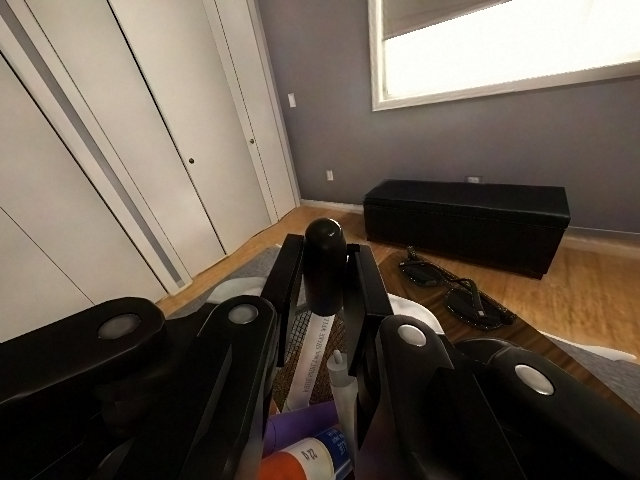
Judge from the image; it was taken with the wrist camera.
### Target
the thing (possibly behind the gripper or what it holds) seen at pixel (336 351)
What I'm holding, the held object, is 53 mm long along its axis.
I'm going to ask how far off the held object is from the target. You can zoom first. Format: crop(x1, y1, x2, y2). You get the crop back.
crop(270, 230, 420, 380)
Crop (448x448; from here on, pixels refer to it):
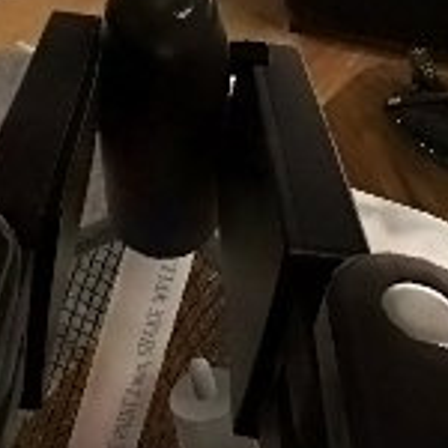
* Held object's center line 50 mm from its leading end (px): (162, 7)
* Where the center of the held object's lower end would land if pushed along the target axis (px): (206, 353)
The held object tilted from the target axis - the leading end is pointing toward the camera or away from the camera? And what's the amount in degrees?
Away, 24°
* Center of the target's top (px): (197, 363)
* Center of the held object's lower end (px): (164, 203)
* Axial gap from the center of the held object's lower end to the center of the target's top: 39 mm
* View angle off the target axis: 35°
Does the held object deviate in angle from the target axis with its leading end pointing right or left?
Left
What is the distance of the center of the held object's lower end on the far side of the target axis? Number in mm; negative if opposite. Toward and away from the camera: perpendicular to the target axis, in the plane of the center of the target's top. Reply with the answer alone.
2
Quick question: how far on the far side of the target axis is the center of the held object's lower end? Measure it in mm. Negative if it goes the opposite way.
2
